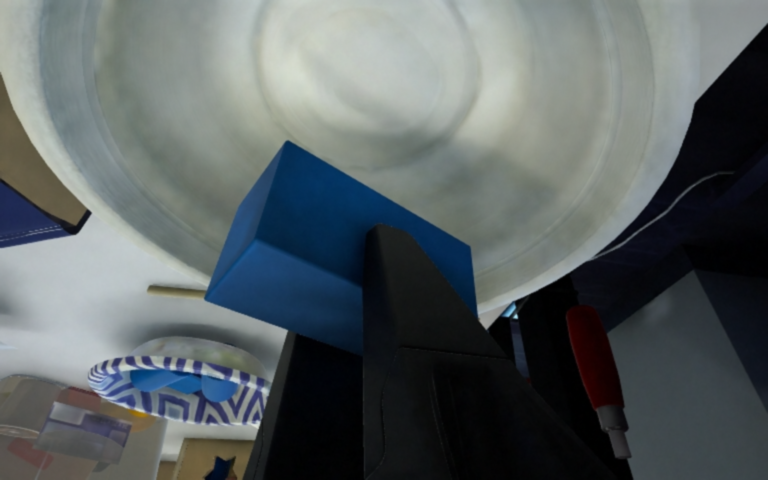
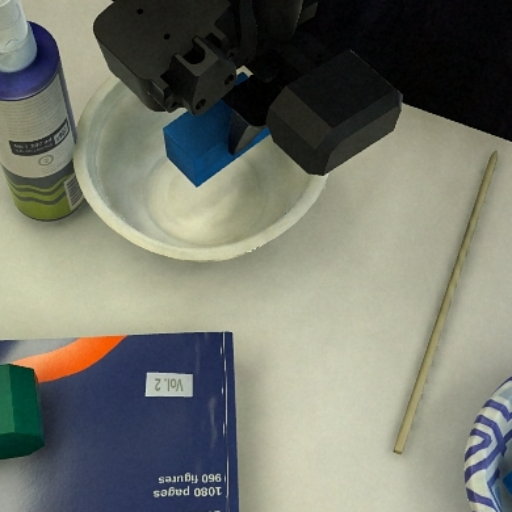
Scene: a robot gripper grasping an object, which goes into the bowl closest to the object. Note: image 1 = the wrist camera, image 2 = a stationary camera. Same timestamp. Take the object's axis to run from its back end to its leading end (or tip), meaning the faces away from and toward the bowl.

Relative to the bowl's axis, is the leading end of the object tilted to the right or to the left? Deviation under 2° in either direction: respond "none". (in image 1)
none
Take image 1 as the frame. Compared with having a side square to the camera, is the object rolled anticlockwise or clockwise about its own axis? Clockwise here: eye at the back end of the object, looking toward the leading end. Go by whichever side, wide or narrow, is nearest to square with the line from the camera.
Clockwise
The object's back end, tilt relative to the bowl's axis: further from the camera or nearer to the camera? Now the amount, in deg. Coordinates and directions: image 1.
1° nearer
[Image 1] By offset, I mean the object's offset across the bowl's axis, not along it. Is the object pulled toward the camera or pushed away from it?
pushed
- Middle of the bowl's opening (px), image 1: (352,191)
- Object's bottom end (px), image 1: (359,226)
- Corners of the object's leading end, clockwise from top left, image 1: (287,138), (471,245), (407,286), (238,205)
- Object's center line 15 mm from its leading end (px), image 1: (354,270)
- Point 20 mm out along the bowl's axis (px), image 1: (345,252)
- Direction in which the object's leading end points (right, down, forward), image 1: [0.05, -0.77, 0.63]
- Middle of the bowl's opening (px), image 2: (201,145)
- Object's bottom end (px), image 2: (220,144)
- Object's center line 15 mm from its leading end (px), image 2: (219,129)
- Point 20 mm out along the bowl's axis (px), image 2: (200,125)
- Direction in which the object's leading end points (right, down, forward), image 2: [0.07, 0.37, 0.92]
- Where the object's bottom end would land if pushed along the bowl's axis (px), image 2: (220,146)
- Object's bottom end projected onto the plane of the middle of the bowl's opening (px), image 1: (359,219)
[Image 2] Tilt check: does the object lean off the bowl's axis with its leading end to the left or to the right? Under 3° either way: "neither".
neither
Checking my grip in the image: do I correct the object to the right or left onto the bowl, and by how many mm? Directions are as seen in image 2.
Left, 11 mm
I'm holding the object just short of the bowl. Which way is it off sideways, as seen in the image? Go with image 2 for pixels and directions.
Right.
